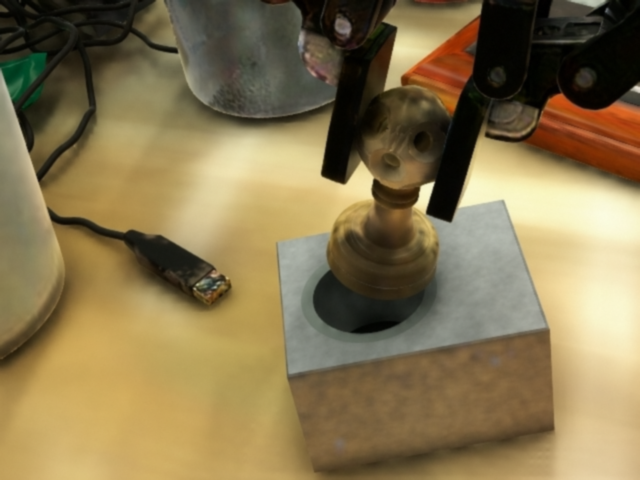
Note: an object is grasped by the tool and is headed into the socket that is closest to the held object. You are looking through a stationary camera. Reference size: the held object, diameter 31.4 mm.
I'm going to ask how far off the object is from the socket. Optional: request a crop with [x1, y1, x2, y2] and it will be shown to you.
[160, 70, 530, 440]
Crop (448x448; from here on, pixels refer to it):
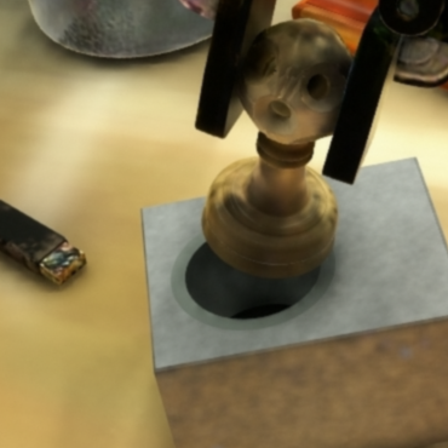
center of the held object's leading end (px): (268, 227)
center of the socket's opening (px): (252, 269)
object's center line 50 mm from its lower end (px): (302, 65)
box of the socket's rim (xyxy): [185, 222, 320, 319]
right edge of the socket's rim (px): (320, 256)
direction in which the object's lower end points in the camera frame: [-0.10, 0.67, 0.73]
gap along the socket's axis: 8.6 mm
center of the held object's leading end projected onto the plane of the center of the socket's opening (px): (273, 254)
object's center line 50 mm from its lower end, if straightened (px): (236, 49)
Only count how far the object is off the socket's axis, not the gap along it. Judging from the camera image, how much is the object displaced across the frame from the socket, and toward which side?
5.5 mm toward the right
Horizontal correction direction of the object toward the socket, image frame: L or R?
L
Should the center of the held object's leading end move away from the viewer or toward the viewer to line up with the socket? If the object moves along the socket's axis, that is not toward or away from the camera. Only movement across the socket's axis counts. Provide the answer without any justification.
toward
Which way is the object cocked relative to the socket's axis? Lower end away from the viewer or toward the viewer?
away
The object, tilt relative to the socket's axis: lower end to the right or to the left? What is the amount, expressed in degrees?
left, 15°
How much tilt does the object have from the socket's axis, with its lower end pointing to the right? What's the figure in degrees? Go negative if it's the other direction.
-15
